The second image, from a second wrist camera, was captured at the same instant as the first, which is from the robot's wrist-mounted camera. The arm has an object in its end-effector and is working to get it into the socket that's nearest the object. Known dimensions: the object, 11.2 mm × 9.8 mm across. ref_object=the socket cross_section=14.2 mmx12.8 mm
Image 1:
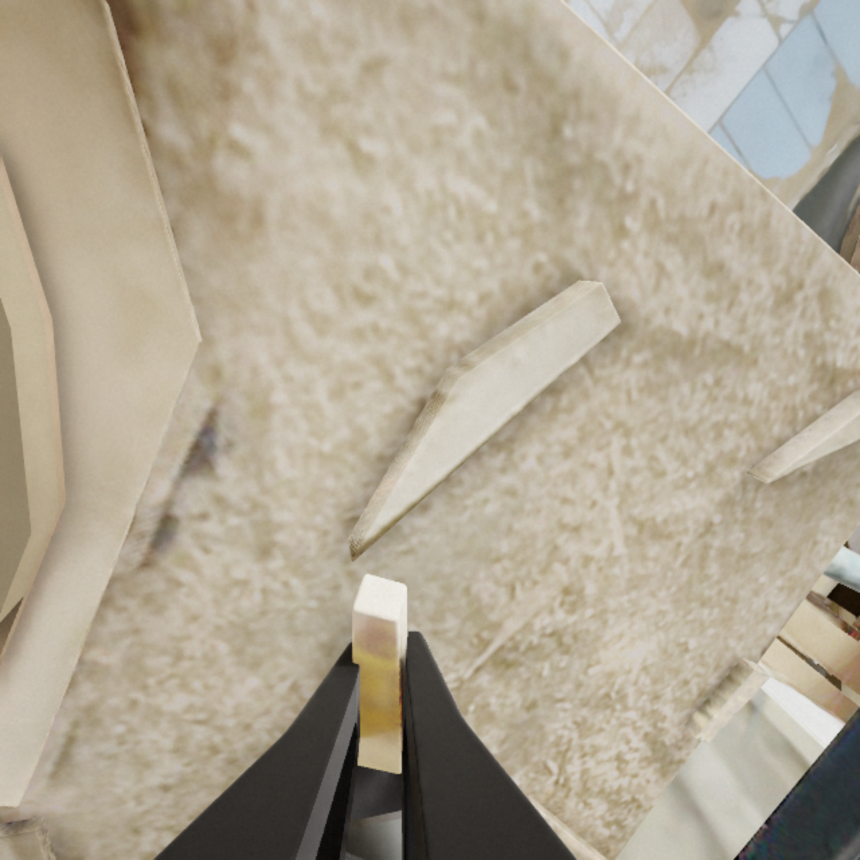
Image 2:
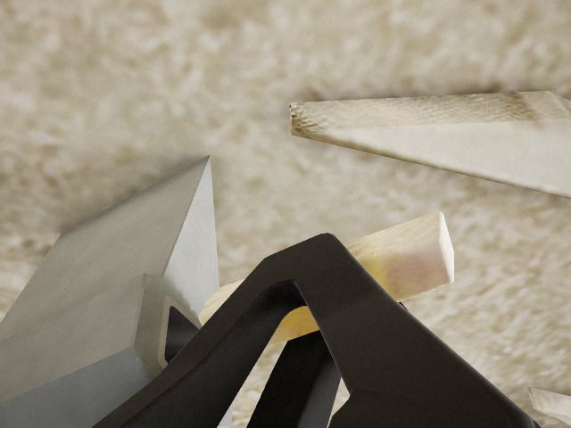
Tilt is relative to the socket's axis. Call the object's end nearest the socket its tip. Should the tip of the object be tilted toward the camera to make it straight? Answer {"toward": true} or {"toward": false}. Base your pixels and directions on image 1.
{"toward": true}
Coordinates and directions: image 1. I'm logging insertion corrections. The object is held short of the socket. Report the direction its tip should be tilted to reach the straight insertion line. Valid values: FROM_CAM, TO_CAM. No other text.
TO_CAM
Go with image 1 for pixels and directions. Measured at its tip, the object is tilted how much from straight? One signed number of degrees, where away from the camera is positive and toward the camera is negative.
+6°
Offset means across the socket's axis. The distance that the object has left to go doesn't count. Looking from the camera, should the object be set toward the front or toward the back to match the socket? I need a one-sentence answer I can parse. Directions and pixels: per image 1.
It should be set toward the front.
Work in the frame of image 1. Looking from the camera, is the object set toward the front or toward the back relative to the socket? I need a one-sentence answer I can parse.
It is set toward the back.
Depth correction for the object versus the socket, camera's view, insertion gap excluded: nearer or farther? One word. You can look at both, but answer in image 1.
nearer
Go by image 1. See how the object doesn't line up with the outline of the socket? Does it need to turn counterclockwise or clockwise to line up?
counterclockwise
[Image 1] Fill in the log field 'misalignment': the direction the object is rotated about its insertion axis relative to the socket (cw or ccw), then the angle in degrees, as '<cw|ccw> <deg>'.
cw 21
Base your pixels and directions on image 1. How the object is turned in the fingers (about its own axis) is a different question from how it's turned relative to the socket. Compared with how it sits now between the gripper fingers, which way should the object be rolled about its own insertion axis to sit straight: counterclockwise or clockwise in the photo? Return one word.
counterclockwise
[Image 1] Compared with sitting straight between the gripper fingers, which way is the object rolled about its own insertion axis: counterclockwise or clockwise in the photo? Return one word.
clockwise
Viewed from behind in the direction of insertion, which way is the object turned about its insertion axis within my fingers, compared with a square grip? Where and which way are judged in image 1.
Clockwise
